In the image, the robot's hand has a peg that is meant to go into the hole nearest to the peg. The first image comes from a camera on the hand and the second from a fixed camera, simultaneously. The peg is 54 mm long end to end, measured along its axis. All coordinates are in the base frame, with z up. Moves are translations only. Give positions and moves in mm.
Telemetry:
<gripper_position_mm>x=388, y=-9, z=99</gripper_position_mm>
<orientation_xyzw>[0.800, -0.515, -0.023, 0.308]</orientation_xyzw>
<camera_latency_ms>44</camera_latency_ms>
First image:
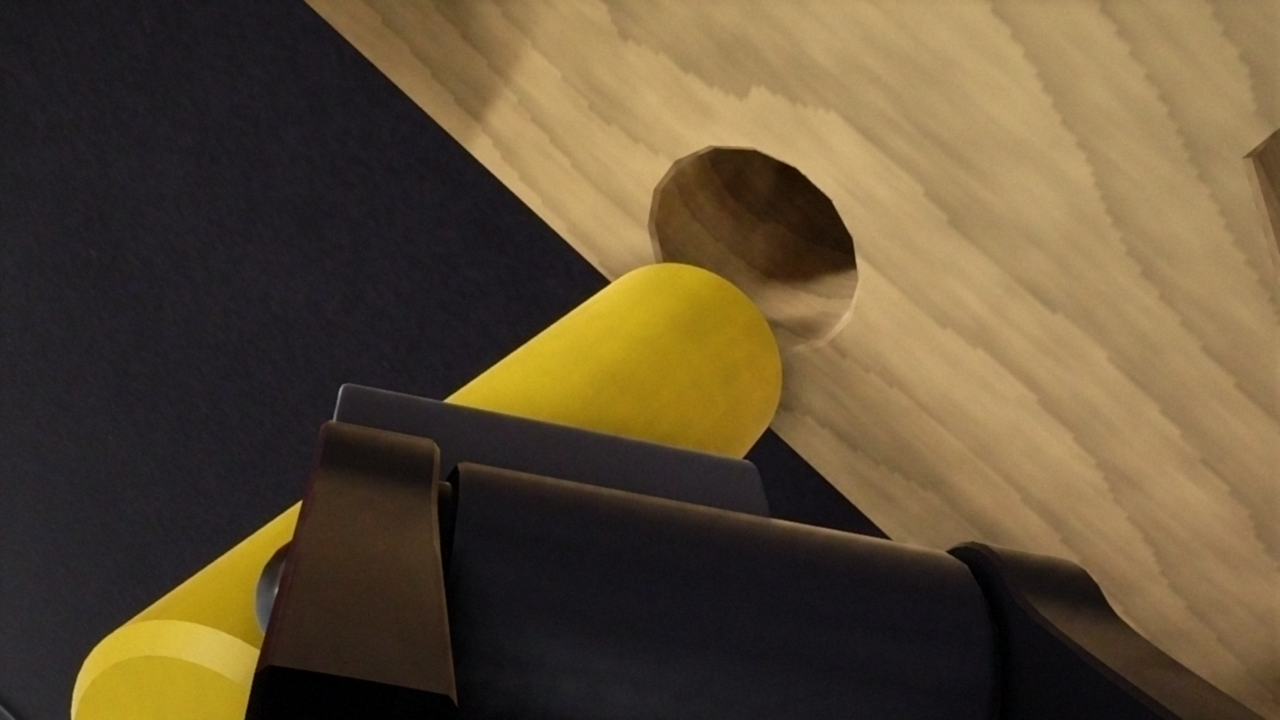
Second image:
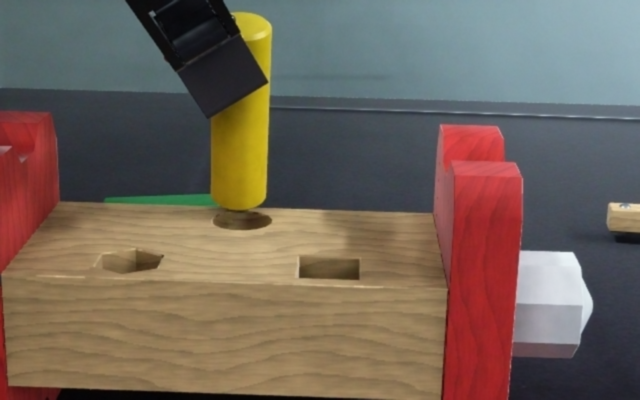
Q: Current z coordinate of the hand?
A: 99 mm

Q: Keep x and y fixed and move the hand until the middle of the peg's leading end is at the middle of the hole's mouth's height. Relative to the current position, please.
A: x=0, y=0, z=-4

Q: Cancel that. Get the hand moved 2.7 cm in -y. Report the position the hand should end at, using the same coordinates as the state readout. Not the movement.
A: x=388, y=-36, z=99
